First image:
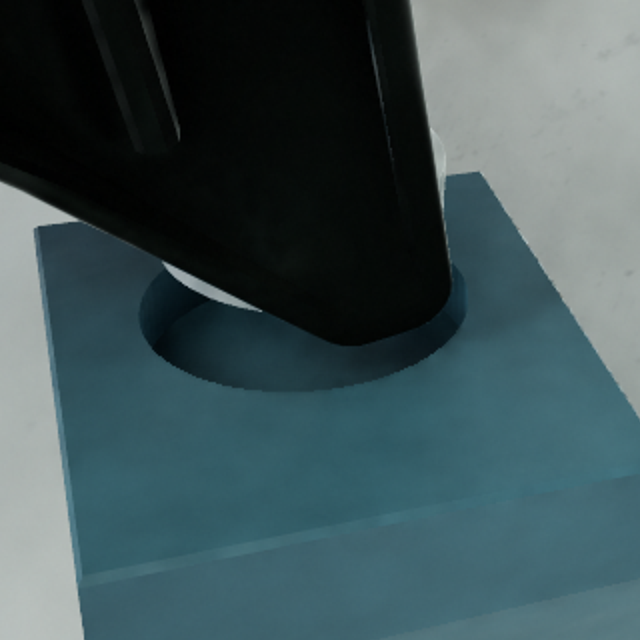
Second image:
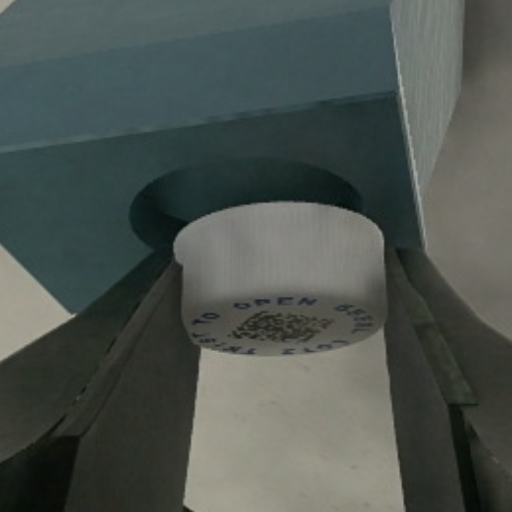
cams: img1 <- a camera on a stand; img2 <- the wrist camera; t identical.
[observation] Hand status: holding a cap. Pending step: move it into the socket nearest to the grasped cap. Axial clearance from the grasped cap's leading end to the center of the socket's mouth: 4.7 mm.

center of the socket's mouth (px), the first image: (307, 299)
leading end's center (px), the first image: (301, 242)
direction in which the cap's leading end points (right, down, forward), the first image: [-0.14, 0.89, 0.44]
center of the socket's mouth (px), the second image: (247, 219)
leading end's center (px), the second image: (278, 245)
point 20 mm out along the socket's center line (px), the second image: (250, 347)
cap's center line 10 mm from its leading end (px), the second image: (280, 311)
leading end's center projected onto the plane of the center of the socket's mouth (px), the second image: (277, 216)
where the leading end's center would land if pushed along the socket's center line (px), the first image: (303, 279)

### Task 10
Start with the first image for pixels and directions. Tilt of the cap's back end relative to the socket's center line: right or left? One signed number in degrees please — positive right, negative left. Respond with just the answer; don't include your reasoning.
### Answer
4

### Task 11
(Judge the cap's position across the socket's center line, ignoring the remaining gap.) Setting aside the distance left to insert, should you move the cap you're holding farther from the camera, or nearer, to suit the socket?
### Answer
Nearer

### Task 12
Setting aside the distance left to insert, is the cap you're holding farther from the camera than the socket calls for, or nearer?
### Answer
Farther
